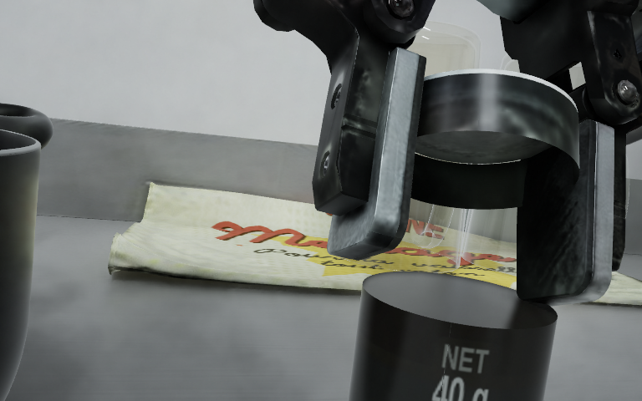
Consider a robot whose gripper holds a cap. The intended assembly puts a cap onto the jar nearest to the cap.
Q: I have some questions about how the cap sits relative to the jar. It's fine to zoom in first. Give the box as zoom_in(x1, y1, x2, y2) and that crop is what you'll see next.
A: zoom_in(270, 41, 630, 401)
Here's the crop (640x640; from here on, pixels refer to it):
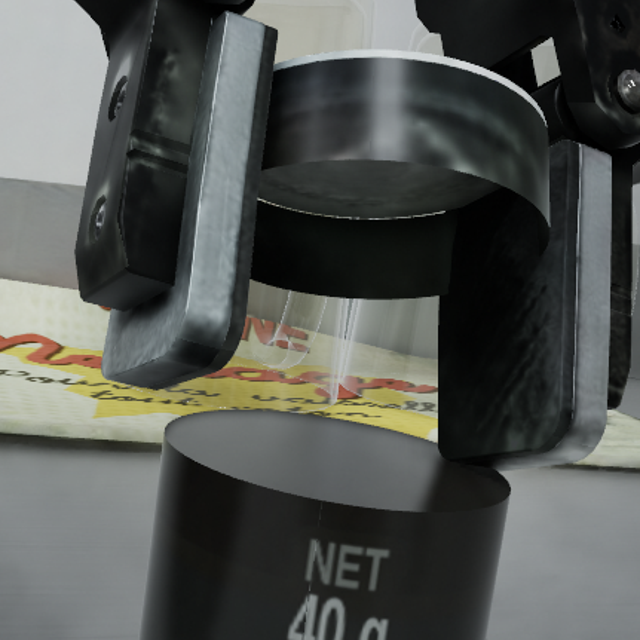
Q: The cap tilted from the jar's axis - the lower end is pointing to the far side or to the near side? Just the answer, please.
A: Near side
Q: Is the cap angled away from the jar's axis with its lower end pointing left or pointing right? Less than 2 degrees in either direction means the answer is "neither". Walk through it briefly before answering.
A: Lower end at (361, 239)
10 mm back along its center line: (364, 162)
If it were straight, that would be at (373, 153)
The difference has a component of 7.6 px left
At about 8.75 px/mm, that's 7.6 / 8.75 = 0.9 mm
Its upper end leans asin(0.9 / 10) = 5° that way, so its lower end points right
So: Right
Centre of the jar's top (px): (331, 452)
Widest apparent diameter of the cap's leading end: 362 px
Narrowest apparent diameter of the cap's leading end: 139 px
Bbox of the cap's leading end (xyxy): [187, 159, 549, 299]
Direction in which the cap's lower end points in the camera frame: [-0.13, 0.93, -0.34]
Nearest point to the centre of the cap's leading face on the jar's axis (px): (362, 239)
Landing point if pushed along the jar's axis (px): (330, 452)
